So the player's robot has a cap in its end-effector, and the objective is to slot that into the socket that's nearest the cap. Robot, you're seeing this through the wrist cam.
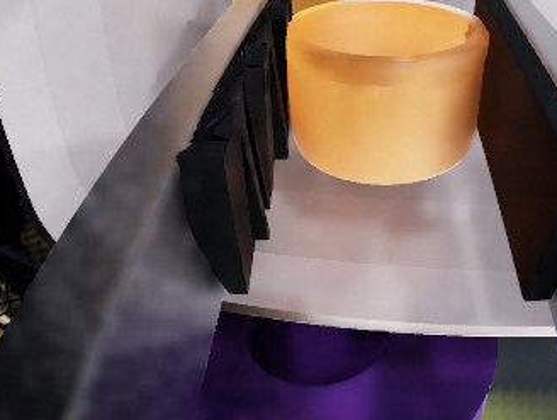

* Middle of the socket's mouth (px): (316, 324)
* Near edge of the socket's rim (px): (316, 386)
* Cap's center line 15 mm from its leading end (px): (384, 49)
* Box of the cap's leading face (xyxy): [294, 95, 474, 188]
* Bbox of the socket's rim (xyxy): [243, 272, 390, 385]
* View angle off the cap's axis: 60°
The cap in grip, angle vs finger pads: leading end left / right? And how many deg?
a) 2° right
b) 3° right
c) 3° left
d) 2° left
a
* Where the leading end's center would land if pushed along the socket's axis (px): (382, 313)
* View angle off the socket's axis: 39°
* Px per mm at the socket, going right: 4.6
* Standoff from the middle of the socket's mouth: 45.2 mm
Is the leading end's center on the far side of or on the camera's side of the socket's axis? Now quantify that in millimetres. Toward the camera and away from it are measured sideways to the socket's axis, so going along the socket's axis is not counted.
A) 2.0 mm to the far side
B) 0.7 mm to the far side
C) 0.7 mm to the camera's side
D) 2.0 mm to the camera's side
A
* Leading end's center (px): (384, 135)
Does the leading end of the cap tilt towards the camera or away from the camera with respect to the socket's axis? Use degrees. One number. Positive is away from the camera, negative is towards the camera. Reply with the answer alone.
1
